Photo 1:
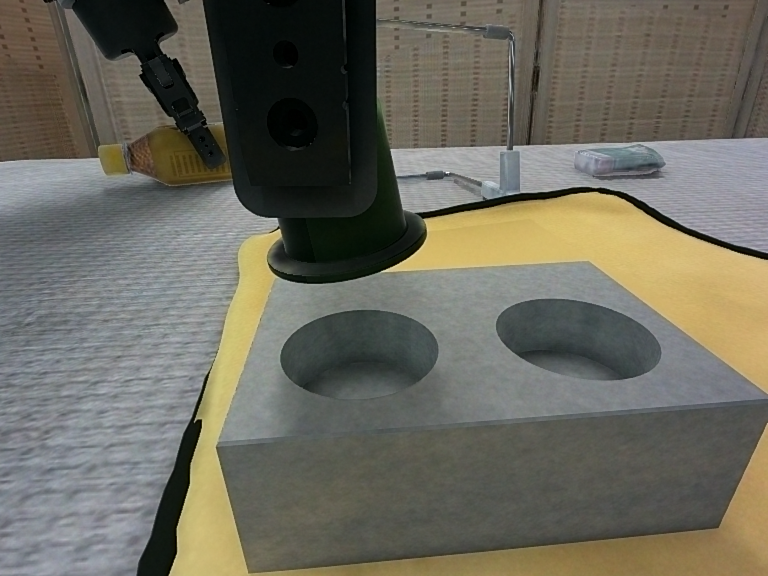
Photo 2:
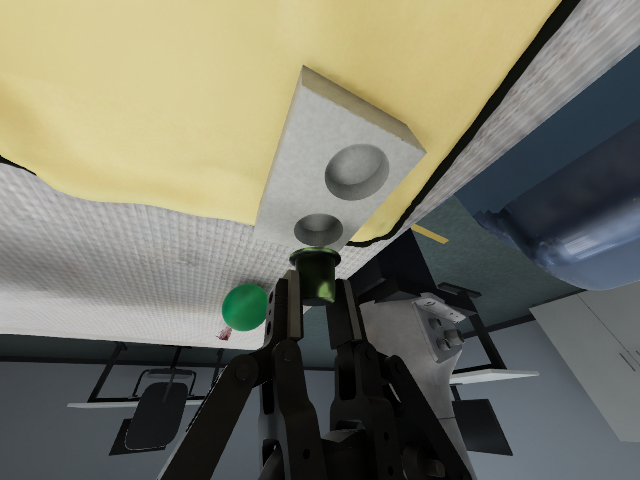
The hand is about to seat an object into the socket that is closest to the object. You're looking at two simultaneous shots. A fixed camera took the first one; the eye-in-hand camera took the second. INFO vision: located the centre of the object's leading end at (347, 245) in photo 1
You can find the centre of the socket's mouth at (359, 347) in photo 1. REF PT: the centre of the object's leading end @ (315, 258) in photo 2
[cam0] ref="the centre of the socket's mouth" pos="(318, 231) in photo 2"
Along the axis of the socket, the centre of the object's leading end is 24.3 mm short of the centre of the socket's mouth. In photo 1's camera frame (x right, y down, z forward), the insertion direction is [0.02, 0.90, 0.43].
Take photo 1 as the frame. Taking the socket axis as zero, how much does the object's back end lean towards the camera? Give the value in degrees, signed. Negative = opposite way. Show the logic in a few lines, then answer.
Leading end at (347, 245)
10 mm back along its center line: (337, 200)
If it were straight, that would be at (345, 199)
The difference has a component of 0.5 px nearer to the camera
At about 1.22 px/mm, that's 0.5 / 1.22 = 0.4 mm
Its back end leans asin(0.4 / 10) = 2° that way, so its leading end points further from the camera
So: 2
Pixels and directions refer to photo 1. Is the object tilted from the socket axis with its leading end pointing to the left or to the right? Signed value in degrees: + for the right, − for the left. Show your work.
Leading end at (347, 245)
10 mm back along its center line: (337, 200)
If it were straight, that would be at (345, 199)
The difference has a component of 7.4 px to the left
At about 4.91 px/mm, that's 7.4 / 4.91 = 1.5 mm
Its back end leans asin(1.5 / 10) = 9° that way, so its leading end points to the right
So: 9
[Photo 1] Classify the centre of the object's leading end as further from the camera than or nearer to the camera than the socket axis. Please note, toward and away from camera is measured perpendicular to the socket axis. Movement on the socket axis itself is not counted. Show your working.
Photo 1: leading end at (347, 245), socket at (359, 347)
Photo 2: leading end at (315, 258), socket at (318, 231)
Let g be the gap along the axis, d the offset away from photo 1's camera, and s the offset to the right in photo 1
s ≈ -1.3 mm
In photo 1 it looks 21.9 mm out along the axis: 0.84 g + 0.55 d = 21.9
In photo 2 it looks -3.2 mm across the axis (right is positive): -0.9 d + 0.44 s = -3.2
Solving: g = 24.2 mm, d = 2.9 mm
So: further
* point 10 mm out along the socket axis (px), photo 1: (357, 309)
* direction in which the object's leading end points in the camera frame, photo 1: [0.17, 0.86, 0.48]
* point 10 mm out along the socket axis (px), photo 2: (319, 242)
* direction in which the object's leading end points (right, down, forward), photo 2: [-0.02, -0.86, 0.51]
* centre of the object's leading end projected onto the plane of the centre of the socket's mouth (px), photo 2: (314, 231)
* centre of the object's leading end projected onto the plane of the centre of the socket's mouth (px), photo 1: (354, 341)
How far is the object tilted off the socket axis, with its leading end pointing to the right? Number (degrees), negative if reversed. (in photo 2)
1
